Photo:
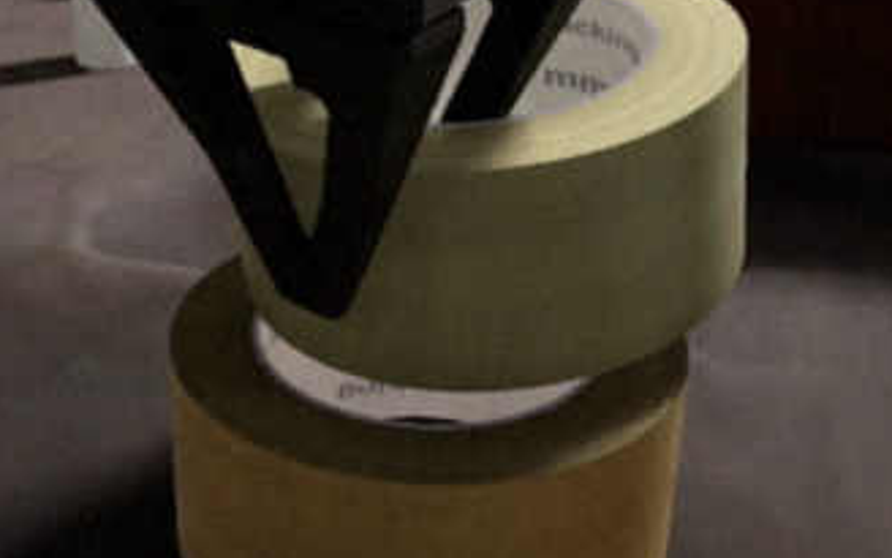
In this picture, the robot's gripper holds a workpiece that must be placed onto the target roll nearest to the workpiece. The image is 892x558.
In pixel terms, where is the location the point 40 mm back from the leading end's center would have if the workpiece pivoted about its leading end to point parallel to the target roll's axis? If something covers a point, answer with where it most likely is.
x=500, y=71
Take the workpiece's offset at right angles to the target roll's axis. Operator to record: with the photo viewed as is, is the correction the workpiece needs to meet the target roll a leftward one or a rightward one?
Leftward
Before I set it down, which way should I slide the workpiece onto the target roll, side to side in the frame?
Left
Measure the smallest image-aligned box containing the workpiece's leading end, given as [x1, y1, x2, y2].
[246, 126, 742, 392]
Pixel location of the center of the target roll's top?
x=428, y=325
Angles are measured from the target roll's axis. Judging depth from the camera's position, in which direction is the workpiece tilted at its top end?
Toward the camera's position
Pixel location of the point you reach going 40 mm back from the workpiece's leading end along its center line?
x=477, y=78
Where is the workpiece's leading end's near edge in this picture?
x=491, y=392
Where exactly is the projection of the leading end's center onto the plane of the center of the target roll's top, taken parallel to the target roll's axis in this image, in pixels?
x=487, y=287
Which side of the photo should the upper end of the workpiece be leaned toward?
The right.
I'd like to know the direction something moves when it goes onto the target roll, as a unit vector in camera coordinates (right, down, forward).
[-0.03, 0.93, 0.38]
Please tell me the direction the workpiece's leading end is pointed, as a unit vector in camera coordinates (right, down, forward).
[0.10, 0.89, 0.45]
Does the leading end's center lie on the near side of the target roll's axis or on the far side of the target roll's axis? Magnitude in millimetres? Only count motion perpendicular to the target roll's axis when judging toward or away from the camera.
Far side, 19.1 mm
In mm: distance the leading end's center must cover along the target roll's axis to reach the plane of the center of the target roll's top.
12.8 mm
